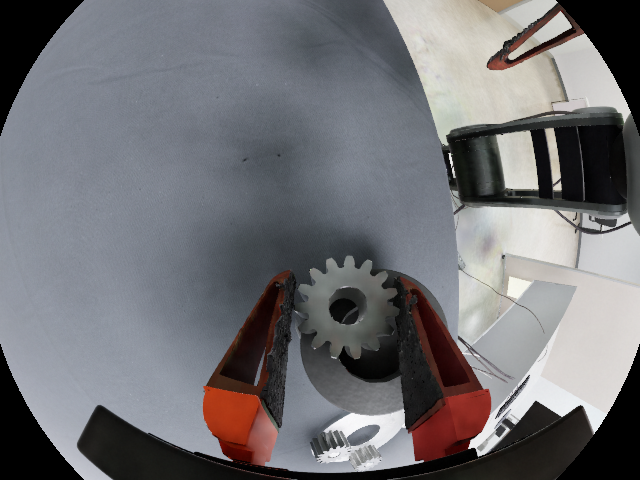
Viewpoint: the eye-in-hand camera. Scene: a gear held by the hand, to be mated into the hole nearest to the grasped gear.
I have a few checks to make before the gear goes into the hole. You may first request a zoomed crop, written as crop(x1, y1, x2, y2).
crop(190, 200, 470, 480)
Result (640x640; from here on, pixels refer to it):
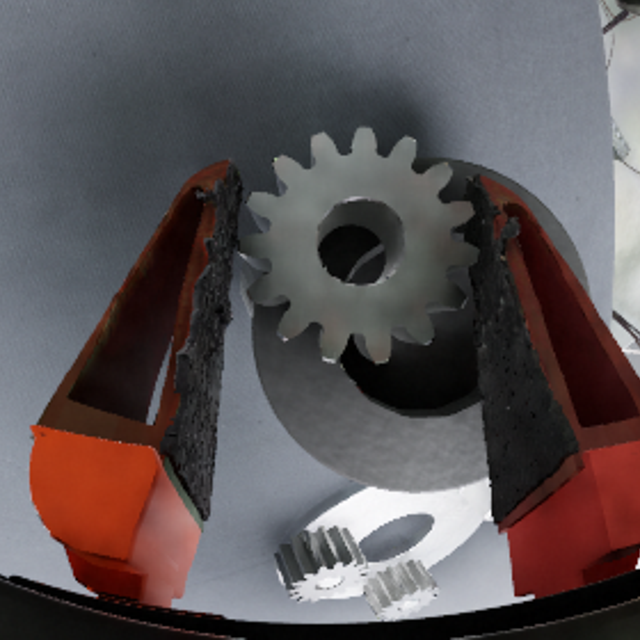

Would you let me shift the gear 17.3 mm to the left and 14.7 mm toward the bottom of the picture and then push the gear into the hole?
No. That move goes the wrong way. Tilt the gear's tail end 2.9° to the left and 2.8° toward the top of the picture, pivoting on its leading end. Move the gear 17.3 mm to the right and 14.7 mm toward the bottom of the picture. Then guide it straight in.
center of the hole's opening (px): (431,322)
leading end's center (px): (350,258)
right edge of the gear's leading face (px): (446,254)
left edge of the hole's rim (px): (332,327)
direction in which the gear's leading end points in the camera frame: [0.03, 0.42, 0.91]
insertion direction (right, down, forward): [0.08, 0.46, 0.88]
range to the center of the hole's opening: 12.0 cm

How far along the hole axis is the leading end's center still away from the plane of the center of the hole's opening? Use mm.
Hard to tell when looking along the axis: roughly 0 to 6 mm. A side view would help.
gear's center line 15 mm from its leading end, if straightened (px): (352,245)
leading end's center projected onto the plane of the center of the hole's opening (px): (350,261)
